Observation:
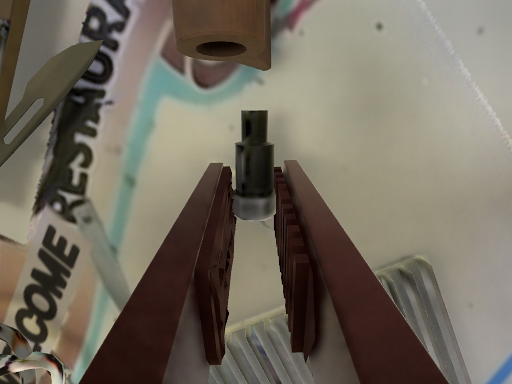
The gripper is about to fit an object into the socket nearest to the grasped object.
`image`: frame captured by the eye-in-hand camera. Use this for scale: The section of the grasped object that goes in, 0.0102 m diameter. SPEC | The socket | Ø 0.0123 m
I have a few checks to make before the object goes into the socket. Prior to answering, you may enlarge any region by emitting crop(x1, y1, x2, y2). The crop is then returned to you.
crop(110, 0, 380, 270)
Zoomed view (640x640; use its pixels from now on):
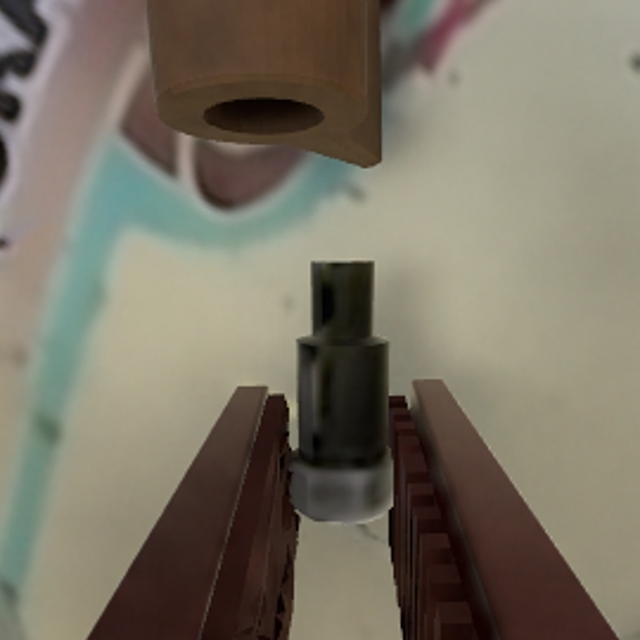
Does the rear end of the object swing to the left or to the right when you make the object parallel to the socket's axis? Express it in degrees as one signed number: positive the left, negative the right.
-1
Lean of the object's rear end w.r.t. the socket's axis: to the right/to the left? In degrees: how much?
1 degree left
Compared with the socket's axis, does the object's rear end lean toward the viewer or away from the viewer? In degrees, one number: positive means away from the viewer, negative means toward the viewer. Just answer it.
6
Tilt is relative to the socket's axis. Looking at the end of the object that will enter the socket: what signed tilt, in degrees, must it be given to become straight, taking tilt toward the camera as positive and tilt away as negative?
-6°
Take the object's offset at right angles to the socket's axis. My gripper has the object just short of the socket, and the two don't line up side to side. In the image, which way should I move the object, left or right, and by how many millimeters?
Left, 7.5 mm
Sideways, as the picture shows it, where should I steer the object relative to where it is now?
Further left
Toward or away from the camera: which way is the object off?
Toward the camera
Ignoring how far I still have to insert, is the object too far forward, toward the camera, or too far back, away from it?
It's too far forward.
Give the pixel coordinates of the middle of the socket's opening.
(264, 117)
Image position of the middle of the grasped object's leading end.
(342, 261)
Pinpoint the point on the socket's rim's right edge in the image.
(325, 117)
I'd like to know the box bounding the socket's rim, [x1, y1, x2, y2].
[201, 97, 324, 134]
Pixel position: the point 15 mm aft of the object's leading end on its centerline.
(343, 400)
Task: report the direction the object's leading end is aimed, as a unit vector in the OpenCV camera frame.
[0.00, -0.95, -0.32]
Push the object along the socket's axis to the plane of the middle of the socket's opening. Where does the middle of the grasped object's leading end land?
(338, 110)
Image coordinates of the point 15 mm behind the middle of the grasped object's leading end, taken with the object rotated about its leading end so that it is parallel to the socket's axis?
(346, 403)
